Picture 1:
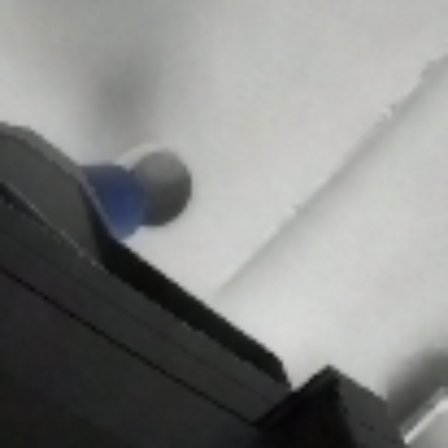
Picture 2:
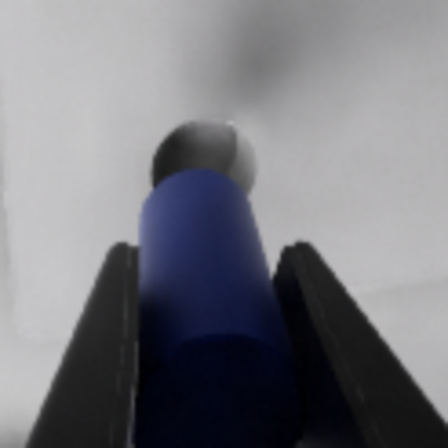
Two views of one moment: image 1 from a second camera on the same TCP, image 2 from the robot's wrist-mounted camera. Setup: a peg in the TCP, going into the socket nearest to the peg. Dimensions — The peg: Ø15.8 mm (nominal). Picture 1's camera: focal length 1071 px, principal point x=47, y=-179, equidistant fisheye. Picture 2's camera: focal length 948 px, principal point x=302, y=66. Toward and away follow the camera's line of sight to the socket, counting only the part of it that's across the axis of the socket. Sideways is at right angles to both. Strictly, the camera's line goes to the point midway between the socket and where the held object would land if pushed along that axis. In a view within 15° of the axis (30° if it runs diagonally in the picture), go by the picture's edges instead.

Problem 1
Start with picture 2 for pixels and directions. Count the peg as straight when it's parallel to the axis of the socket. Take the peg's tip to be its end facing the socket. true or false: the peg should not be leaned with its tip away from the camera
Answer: true
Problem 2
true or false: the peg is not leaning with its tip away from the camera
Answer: false
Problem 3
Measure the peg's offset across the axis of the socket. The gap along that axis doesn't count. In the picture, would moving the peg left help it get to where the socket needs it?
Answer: No
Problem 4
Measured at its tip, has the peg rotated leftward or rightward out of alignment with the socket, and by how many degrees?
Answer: Rightward, 7°
